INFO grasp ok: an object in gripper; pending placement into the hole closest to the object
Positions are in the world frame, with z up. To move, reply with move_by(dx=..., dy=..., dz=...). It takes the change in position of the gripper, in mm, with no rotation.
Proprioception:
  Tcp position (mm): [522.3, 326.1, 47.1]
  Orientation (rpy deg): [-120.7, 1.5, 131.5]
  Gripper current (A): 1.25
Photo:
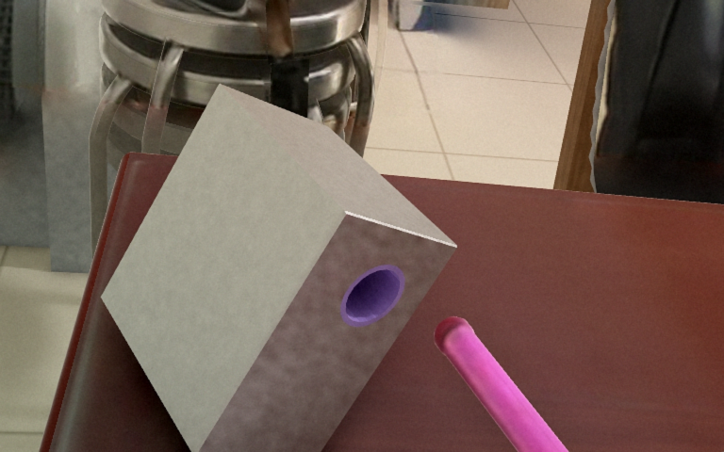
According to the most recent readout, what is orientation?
[-120.7, 1.5, 131.5]
